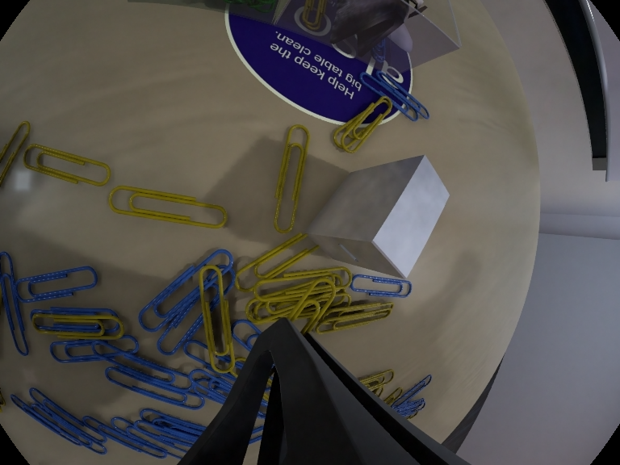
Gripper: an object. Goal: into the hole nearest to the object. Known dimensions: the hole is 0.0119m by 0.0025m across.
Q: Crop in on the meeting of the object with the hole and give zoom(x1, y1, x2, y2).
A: zoom(280, 210, 420, 350)
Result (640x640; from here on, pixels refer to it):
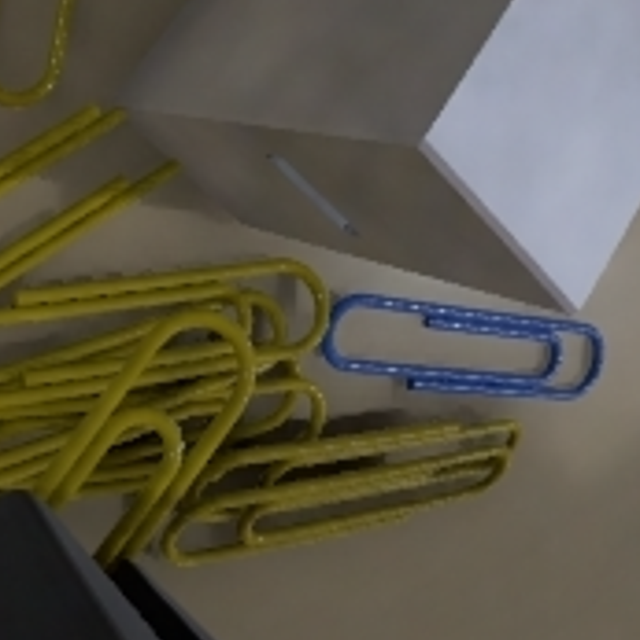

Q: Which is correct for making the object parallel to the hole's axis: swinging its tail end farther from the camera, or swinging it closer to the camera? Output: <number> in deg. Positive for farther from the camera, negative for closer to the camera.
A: 0.6

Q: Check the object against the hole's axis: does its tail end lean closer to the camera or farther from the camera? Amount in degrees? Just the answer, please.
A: closer, 0.6°

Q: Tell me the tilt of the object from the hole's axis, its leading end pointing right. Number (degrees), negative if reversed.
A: -0.2

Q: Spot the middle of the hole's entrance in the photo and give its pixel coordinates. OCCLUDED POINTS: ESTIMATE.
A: (315, 197)

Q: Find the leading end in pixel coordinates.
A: (233, 320)

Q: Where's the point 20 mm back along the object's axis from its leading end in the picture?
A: (88, 518)

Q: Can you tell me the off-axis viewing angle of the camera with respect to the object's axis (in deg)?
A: 81.6°

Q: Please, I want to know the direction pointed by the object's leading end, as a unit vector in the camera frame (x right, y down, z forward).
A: [0.59, -0.77, 0.25]

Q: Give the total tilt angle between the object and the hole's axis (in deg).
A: 0.7°
